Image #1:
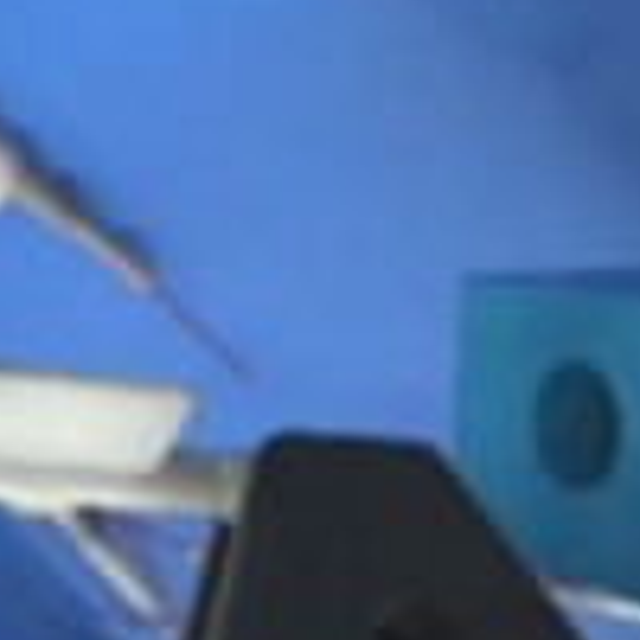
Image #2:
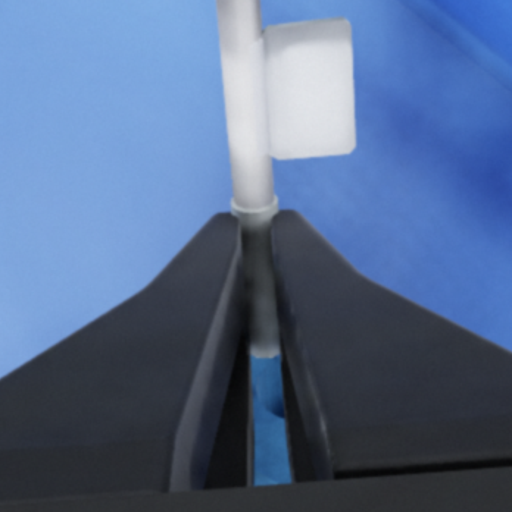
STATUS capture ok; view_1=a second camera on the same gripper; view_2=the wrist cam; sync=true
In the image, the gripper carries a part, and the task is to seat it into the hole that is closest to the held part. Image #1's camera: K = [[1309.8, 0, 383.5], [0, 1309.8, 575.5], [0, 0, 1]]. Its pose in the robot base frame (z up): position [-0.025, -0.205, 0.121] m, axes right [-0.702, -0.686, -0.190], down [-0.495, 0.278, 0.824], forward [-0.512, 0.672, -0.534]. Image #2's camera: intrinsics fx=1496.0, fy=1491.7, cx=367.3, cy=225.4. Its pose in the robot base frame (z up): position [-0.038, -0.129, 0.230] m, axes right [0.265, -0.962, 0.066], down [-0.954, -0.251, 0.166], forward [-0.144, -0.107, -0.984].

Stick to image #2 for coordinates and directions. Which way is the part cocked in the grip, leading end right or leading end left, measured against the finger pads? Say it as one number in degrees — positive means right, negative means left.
0

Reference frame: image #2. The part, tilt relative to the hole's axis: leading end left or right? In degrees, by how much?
0 degrees

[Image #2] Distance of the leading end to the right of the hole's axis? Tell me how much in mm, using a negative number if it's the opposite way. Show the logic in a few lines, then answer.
Leading end at [265, 346], hole at [300, 385]
Gap along the axis ≈ 11.8 mm
Pushed straight in, it lands at [270, 409]
Its miss has a component of 31.6 px left
Scale that way ≈ 8.08 px/mm
Offset = 31.6 / 8.08 = 3.9 mm
=> -3.9

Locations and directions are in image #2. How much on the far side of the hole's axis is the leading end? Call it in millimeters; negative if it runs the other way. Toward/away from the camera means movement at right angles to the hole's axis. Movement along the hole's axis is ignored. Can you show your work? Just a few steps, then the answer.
Image #2: leading end at [265, 346], hole at [300, 385]
Image #1: leading end at [454, 501], hole at [575, 425]
Let g be the gap along the axis, d the offset away from image #2's camera, and s the offset to the right in image #2
s ≈ -3.9 mm
In image #2 it looks 4.8 mm out along the axis: 0.64 g + 0.77 d + 0.01 s = 4.8
In image #1 it looks 4.8 mm across the axis (down is positive): -0.9 d - 0.44 s = 4.8
Solving: g = 11.7 mm, d = -3.4 mm
=> -3.4

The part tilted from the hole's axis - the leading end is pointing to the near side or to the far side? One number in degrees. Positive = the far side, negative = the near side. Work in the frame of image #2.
-13

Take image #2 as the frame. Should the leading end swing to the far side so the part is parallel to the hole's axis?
Yes
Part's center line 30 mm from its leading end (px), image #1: [82, 471]
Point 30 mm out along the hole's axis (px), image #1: [257, 464]
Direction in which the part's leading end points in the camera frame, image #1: [0.89, 0.04, 0.45]
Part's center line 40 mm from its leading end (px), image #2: [242, 35]
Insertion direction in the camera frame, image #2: [0.00, 0.71, 0.70]
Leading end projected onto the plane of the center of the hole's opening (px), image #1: [565, 483]
